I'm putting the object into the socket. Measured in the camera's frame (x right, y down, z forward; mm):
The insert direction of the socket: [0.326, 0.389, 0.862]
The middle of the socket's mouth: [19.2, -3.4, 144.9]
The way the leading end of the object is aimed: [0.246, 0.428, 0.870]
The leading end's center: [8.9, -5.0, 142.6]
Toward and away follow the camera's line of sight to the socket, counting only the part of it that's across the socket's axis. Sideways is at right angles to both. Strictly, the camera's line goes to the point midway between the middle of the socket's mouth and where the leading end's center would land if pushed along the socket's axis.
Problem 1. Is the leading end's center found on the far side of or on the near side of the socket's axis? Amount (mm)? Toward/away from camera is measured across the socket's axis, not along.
4 mm to the far side

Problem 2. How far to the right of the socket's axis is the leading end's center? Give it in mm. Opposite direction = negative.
-8

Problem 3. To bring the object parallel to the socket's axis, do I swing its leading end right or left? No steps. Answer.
right
